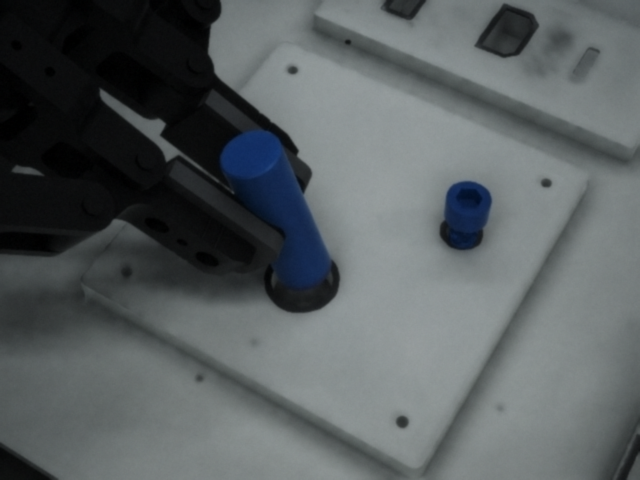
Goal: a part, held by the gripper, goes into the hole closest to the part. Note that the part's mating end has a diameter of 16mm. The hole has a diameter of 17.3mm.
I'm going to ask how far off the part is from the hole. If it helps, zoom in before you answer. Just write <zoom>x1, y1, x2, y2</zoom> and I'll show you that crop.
<zoom>190, 120, 410, 340</zoom>
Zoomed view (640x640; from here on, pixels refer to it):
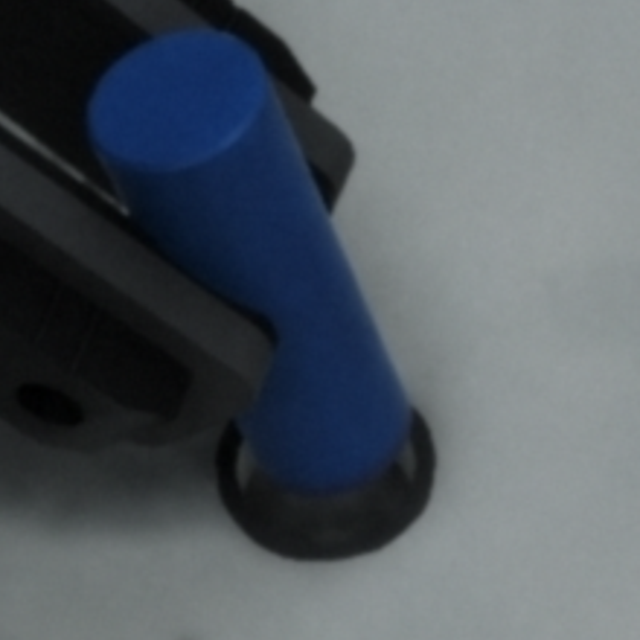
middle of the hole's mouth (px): (326, 465)
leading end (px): (333, 432)
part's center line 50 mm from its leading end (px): (176, 96)
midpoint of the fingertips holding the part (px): (194, 261)
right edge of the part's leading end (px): (413, 416)
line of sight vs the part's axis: 39 deg
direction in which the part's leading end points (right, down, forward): [0.26, 0.59, 0.76]
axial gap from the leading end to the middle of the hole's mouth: 3.2 mm
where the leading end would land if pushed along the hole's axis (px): (334, 449)

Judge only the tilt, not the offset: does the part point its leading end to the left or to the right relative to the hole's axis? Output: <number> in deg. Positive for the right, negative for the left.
14

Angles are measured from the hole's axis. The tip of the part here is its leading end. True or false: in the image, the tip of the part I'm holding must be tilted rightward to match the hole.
False

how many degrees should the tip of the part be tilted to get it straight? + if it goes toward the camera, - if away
-5°

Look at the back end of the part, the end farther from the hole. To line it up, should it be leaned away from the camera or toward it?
Toward it

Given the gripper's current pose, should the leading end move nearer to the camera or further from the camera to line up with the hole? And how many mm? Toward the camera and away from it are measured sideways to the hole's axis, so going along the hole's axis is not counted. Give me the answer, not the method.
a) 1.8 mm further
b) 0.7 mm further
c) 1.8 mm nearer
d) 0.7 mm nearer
c
